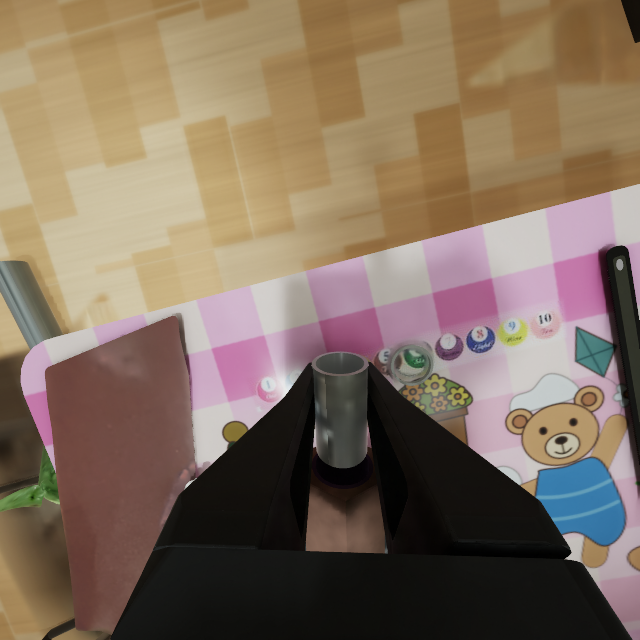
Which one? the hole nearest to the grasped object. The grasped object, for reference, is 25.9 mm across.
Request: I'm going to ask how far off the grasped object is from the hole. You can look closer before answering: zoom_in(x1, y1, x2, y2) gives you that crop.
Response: zoom_in(240, 290, 430, 480)
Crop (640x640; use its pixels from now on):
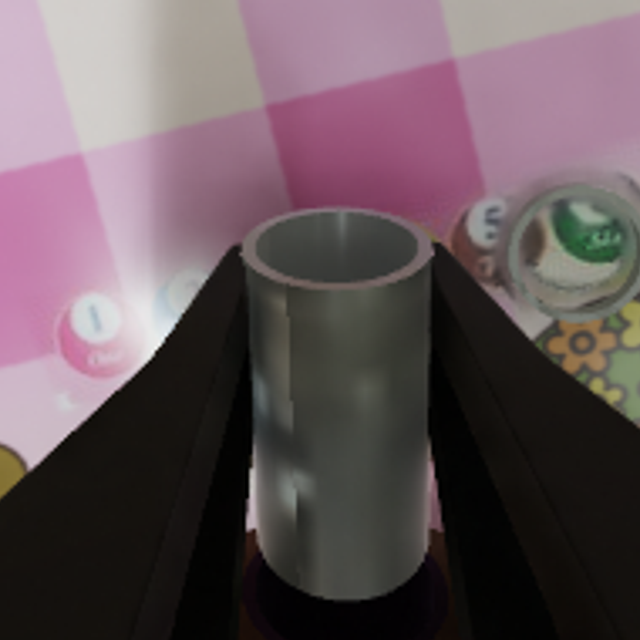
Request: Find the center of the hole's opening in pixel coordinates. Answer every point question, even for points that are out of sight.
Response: [344, 584]
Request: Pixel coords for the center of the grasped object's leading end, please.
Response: [342, 526]
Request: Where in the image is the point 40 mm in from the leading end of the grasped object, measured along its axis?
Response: [337, 289]
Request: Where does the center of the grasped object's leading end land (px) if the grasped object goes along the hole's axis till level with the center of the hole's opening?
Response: [343, 568]
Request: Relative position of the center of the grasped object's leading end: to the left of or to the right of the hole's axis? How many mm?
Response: left, 0.1 mm
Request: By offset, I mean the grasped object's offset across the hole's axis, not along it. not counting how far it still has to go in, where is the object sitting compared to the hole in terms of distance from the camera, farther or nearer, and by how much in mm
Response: farther, 3.5 mm
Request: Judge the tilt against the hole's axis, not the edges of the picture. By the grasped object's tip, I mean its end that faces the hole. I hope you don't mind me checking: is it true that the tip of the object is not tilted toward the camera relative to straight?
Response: Yes
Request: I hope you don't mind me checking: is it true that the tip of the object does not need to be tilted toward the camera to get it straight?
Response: No
